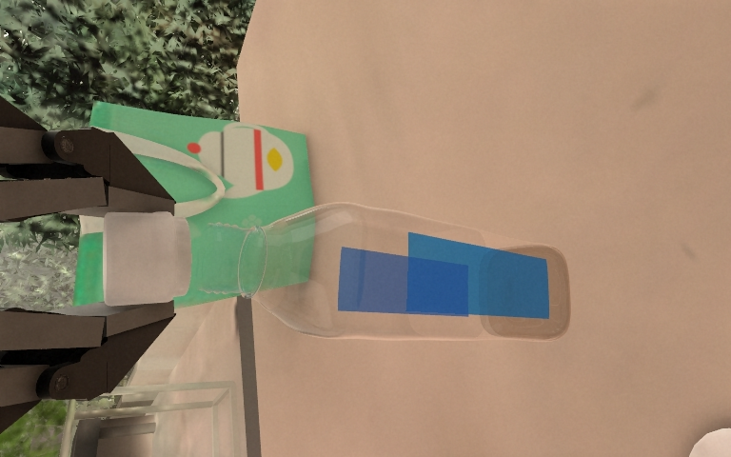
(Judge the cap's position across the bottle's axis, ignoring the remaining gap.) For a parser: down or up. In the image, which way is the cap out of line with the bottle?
down
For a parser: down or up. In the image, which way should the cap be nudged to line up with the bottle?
up
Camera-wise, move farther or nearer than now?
Nearer
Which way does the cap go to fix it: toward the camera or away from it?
Toward the camera, 3 mm.
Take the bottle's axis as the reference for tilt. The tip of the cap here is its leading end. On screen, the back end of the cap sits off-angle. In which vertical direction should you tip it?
Up
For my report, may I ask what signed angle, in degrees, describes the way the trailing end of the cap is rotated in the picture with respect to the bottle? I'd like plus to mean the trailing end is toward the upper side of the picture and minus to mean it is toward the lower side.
-9°
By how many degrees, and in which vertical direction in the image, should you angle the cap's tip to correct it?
9° down
